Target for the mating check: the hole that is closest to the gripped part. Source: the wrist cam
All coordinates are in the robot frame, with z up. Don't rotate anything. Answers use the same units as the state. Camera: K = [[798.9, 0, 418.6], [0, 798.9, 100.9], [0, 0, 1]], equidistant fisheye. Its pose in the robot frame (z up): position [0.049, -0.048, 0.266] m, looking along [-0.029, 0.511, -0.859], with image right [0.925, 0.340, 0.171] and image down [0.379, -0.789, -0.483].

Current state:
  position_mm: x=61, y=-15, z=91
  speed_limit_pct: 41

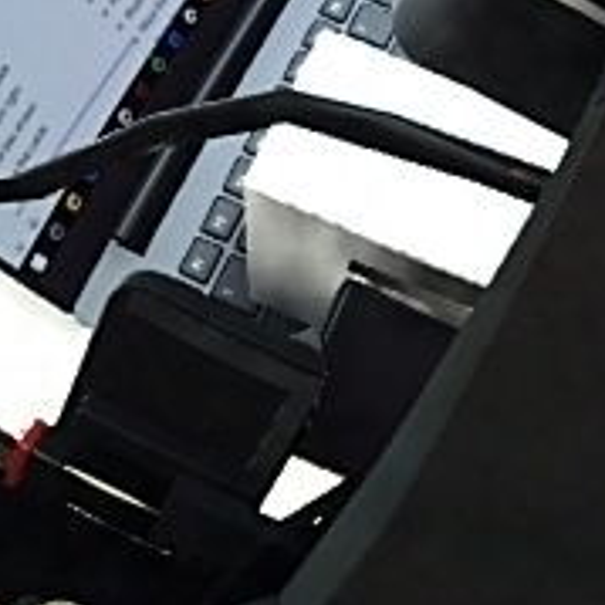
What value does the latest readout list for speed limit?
41%
